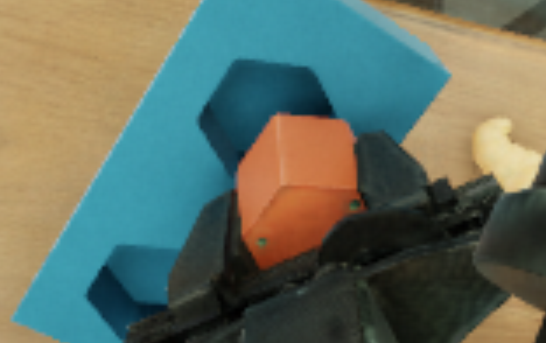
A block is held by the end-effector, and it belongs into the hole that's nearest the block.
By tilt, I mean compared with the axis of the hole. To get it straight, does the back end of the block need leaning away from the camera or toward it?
Toward the camera

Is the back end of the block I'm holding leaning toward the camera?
No.

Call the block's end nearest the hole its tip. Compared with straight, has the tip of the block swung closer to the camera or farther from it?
closer

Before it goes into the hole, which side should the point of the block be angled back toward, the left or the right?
It should be angled back toward the right.

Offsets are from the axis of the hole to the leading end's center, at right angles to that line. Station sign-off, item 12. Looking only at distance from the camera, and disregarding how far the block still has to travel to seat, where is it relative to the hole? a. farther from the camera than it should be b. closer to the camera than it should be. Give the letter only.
a

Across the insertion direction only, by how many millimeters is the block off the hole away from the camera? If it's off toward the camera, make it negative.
+14.2 mm

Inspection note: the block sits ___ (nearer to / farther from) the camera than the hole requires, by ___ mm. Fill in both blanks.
Farther from, 14.2 mm

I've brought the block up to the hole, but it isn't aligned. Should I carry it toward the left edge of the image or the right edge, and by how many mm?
The left edge, 10.8 mm

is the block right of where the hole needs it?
yes

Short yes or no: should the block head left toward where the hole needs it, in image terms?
Yes
